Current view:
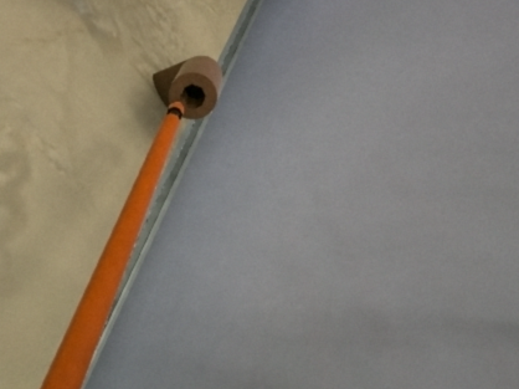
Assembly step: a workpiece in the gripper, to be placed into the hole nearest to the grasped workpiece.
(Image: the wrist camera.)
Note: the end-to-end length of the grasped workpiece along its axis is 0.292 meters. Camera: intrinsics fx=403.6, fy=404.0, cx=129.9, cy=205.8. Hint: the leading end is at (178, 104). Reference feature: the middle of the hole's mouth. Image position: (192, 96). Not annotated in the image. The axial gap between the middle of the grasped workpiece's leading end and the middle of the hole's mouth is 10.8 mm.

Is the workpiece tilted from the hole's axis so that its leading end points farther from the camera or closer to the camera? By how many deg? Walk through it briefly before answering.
Leading end at (178, 104)
50 mm back along its center line: (162, 143)
If it were straight, that would be at (161, 140)
The difference has a component of 1.5 px farther from the camera
At about 1.81 px/mm, that's 1.5 / 1.81 = 0.8 mm
Its tail end leans asin(0.8 / 50) = 1° that way, so its leading end points closer to the camera
Final answer: Closer, 1°

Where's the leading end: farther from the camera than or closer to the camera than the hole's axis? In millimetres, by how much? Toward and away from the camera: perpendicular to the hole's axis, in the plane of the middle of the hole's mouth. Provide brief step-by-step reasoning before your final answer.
Leading end at (178, 104), hole at (192, 96)
Gap along the axis ≈ 10.8 mm
Pushed straight in, it lands at (181, 98)
Its miss has a component of 6.0 px farther from the camera
Scale that way ≈ 1.6 px/mm
Offset = 6.0 / 1.6 = 3.8 mm
Final answer: Farther, 3.8 mm

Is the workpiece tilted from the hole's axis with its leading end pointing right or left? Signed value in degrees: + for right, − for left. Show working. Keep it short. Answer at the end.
Leading end at (178, 104)
50 mm back along its center line: (162, 143)
If it were straight, that would be at (161, 140)
The difference has a component of 2.1 px right
At about 2.02 px/mm, that's 2.1 / 2.02 = 1.0 mm
Its tail end leans asin(1.0 / 50) = 1° that way, so its leading end points left
Final answer: -1
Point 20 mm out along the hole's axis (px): (187, 108)
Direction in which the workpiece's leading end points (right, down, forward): [0.25, -0.57, 0.78]
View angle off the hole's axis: 21°
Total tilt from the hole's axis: 2°
